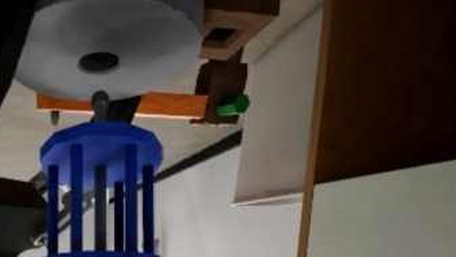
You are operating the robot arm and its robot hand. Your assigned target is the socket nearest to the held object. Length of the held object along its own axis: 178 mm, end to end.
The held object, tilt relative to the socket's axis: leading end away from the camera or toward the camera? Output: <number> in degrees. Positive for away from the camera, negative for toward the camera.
14

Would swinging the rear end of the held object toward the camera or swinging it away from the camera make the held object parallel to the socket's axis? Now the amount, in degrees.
away, 14 degrees

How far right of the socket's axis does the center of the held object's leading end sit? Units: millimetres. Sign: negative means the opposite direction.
0

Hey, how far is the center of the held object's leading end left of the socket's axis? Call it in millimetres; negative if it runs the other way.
0
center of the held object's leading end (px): (100, 92)
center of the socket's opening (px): (99, 64)
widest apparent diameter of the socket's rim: 42 px
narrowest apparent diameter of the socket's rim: 21 px
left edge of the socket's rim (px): (78, 65)
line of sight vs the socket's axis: 65 degrees
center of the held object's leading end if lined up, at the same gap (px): (99, 94)
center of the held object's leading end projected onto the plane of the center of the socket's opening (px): (100, 61)
